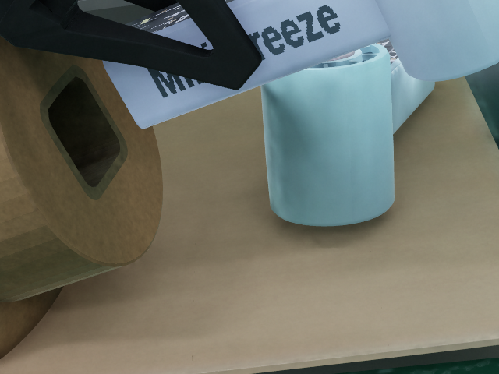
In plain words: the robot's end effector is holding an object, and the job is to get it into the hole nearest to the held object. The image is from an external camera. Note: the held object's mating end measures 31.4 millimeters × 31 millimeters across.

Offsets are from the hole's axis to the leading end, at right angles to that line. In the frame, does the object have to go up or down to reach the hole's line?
It has to go down in the frame.
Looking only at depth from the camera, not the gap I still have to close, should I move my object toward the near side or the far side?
Toward the far side.
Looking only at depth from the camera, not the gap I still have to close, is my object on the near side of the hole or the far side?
It's on the near side.
